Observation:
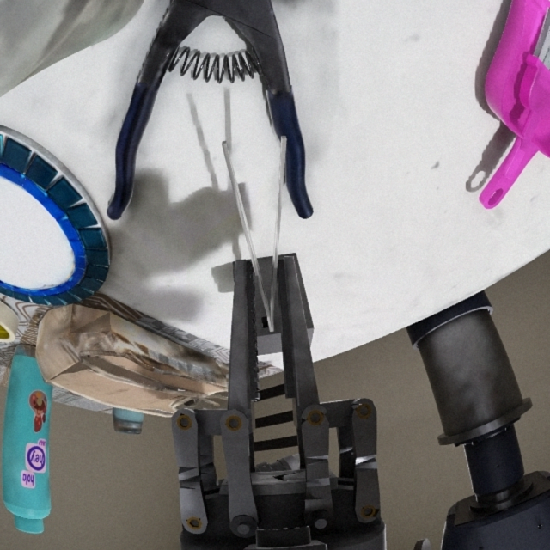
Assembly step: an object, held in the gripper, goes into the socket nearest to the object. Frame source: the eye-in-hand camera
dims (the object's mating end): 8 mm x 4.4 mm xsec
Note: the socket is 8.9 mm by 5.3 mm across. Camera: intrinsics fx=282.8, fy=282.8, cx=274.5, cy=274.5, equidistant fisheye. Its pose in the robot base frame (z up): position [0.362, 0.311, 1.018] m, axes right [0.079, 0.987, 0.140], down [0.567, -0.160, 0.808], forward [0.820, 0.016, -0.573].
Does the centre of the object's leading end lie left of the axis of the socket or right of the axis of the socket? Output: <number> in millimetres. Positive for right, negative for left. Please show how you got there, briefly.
Leading end at [271, 327], socket at [265, 322]
Gap along the axis ≈ 3.3 mm
Pushed straight in, it lands at [271, 329]
Its miss has a component of 4.9 px right
Scale that way ≈ 1.42 px/mm
Offset = 4.9 / 1.42 = 3.5 mm
=> 3.5

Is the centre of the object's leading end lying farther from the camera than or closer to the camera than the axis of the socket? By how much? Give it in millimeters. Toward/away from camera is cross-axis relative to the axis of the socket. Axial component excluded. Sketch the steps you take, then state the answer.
Leading end at [271, 327], socket at [265, 322]
Gap along the axis ≈ 3.3 mm
Pushed straight in, it lands at [271, 329]
Its miss has a component of 8.3 px closer to the camera
Scale that way ≈ 1.28 px/mm
Offset = 8.3 / 1.28 = 6.5 mm
=> closer, 6.5 mm

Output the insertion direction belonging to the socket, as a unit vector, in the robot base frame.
[1.00, -0.03, 0.00]

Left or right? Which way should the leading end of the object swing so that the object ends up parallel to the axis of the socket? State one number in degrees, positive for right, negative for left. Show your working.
Leading end at [271, 327]
50 mm back along its center line: [267, 288]
If it were straight, that would be at [266, 289]
The difference has a component of 1.3 px right
At about 1.86 px/mm, that's 1.3 / 1.86 = 0.7 mm
Its rear end leans asin(0.7 / 50) = 1° that way, so its leading end points left
=> 1

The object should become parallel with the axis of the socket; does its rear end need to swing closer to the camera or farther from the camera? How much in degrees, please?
closer, 1 deg

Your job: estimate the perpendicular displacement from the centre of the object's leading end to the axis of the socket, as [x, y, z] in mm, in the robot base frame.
[-0.1, -3.5, -6.4]

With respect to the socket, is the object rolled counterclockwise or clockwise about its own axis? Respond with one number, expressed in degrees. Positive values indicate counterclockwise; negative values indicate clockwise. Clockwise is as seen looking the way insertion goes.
-4

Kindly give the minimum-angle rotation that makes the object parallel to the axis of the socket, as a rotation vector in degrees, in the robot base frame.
[0, 1, 1]

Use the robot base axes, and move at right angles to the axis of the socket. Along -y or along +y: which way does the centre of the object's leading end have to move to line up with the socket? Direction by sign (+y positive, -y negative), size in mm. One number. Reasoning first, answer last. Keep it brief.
Move right ≈ -3.5 mm, along [0.03, 1.00, -0.01]
Move farther from the camera ≈ 6.5 mm, along [0.00, -0.01, -1.00]
y: -3.5 × 1.0 + 6.5 × -0.01 = -3.6 mm
=> -3.6
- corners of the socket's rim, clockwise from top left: [261, 317], [268, 316], [270, 327], [262, 328]
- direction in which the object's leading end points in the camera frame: [0.03, 0.58, 0.81]
